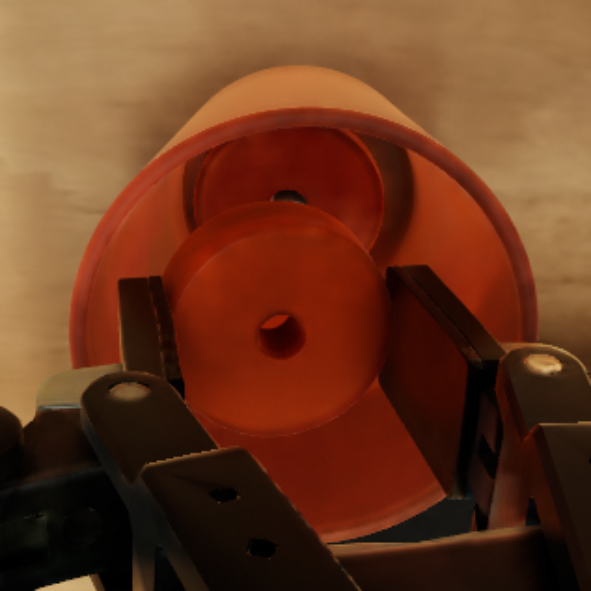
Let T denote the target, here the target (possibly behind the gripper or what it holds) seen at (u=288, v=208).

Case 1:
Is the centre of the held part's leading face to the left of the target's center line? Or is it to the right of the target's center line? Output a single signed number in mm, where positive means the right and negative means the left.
-3.1

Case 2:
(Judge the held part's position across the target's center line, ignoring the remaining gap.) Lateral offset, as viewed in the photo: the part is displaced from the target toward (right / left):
Left

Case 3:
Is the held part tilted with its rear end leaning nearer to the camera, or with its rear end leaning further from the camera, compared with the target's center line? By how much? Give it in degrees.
2° nearer

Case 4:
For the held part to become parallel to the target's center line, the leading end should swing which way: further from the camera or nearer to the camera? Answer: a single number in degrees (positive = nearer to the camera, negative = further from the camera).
2

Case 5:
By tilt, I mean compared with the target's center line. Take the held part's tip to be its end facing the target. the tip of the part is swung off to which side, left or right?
left

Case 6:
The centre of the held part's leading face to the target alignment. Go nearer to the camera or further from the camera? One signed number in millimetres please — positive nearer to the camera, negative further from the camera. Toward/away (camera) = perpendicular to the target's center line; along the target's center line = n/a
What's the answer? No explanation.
4.3
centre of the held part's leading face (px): (268, 308)
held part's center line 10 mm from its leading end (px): (280, 333)
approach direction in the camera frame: [0.21, -0.41, 0.89]
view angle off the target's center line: 20°
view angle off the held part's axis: 26°
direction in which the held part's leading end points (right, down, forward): [0.00, -0.38, 0.93]
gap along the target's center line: 37.0 mm
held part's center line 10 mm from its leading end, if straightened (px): (266, 335)
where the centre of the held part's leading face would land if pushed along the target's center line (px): (272, 228)
